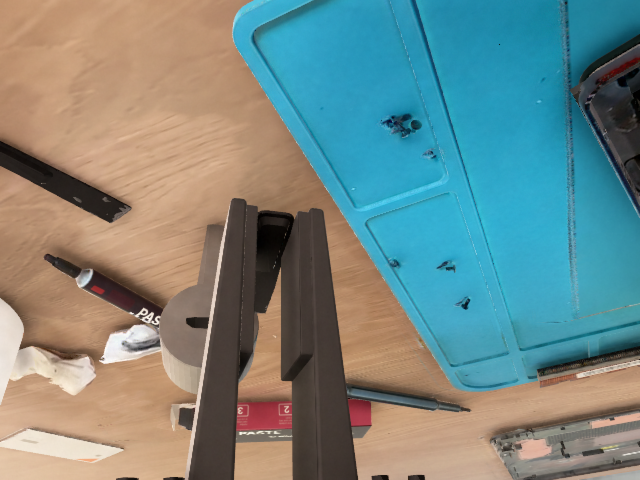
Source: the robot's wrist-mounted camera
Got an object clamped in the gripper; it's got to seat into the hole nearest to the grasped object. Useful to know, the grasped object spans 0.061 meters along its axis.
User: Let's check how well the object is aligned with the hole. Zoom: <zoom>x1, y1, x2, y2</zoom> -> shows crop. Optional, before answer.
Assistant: <zoom>160, 200, 330, 370</zoom>
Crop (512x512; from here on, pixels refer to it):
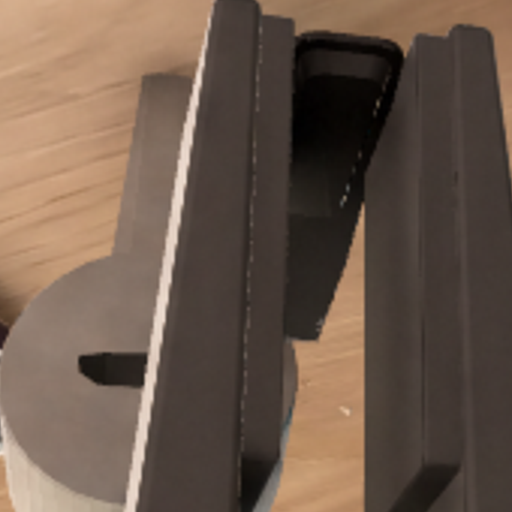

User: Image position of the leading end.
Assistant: (253, 342)

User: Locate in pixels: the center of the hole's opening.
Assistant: (150, 370)

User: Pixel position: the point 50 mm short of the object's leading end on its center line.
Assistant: (332, 112)

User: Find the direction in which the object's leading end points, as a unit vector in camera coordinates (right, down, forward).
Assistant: [-0.27, 0.55, 0.79]

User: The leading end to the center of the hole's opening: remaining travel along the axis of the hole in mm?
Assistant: 13.3 mm

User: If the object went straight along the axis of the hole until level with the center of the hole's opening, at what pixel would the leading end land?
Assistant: (246, 394)

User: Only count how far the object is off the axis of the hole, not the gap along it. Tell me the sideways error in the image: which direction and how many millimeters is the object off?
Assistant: Right, 12.3 mm

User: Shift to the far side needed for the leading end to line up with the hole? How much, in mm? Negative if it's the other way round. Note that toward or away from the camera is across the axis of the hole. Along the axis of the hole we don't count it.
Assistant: +2.7

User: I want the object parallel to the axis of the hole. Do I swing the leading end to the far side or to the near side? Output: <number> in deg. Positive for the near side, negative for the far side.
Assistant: +4

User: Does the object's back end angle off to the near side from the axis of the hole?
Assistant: Yes
